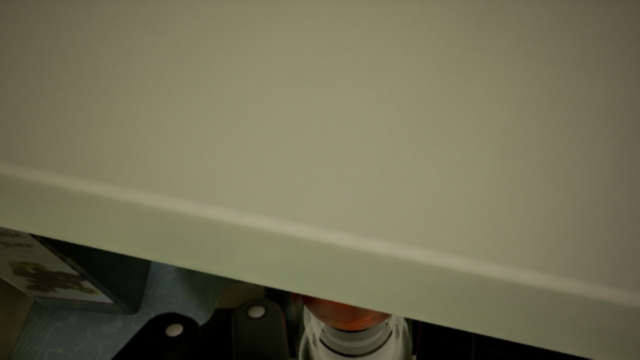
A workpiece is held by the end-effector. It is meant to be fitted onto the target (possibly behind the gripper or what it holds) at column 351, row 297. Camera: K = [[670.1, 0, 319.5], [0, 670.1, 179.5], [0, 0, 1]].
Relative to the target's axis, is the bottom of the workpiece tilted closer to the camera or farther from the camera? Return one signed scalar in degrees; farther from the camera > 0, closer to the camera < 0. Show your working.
If it were straight, the workpiece would be seen about 19° from end-on
It's seen about 20° from end-on
Its tail end leans 20 - 19 = 1° farther from the camera, so its bottom points closer to the camera
=> -1
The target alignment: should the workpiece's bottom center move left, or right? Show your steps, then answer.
Bottom at (352, 276), target at (351, 297)
Gap along the axis ≈ 6.4 mm
Pushed straight on, it lands at (352, 283)
Its miss has a component of 2.5 px right
Scale that way ≈ 3.41 px/mm
Offset = 2.5 / 3.41 = 0.7 mm
=> left
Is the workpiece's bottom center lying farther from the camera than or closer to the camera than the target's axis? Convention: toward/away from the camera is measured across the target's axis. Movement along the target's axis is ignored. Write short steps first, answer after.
Bottom at (352, 276), target at (351, 297)
Gap along the axis ≈ 6.4 mm
Pushed straight on, it lands at (352, 283)
Its miss has a component of 13.4 px farther from the camera
Scale that way ≈ 3.29 px/mm
Offset = 13.4 / 3.29 = 4.1 mm
=> farther
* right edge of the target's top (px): (396, 293)
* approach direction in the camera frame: [0.07, 0.46, 0.89]
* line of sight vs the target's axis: 17 deg
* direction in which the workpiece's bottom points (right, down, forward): [0.06, 0.48, 0.88]
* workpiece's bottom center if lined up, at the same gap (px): (351, 290)
